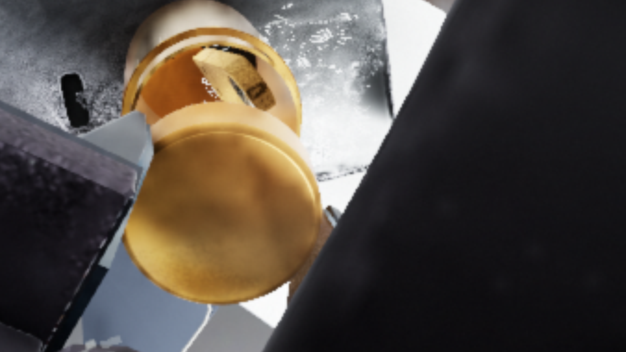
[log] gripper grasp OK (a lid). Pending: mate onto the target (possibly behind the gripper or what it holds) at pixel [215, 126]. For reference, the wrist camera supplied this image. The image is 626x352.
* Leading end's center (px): (219, 191)
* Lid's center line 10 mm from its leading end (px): (220, 219)
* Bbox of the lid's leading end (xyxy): [122, 100, 316, 275]
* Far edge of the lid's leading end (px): (245, 271)
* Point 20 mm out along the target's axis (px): (226, 156)
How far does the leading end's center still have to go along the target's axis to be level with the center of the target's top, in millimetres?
Unclear when looking along the axis: roughly 0 to 18 mm. A look from the side would settle it.
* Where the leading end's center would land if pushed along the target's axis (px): (216, 181)
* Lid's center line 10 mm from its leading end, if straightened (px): (224, 209)
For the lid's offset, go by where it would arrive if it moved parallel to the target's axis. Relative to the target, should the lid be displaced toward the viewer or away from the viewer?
Toward the viewer
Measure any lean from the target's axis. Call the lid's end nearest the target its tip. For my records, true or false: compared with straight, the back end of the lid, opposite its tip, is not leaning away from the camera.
False
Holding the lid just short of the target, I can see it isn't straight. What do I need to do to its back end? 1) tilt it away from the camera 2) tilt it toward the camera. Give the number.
2
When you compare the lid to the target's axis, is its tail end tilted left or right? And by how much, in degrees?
Left, 6.5°
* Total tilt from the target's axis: 10.3°
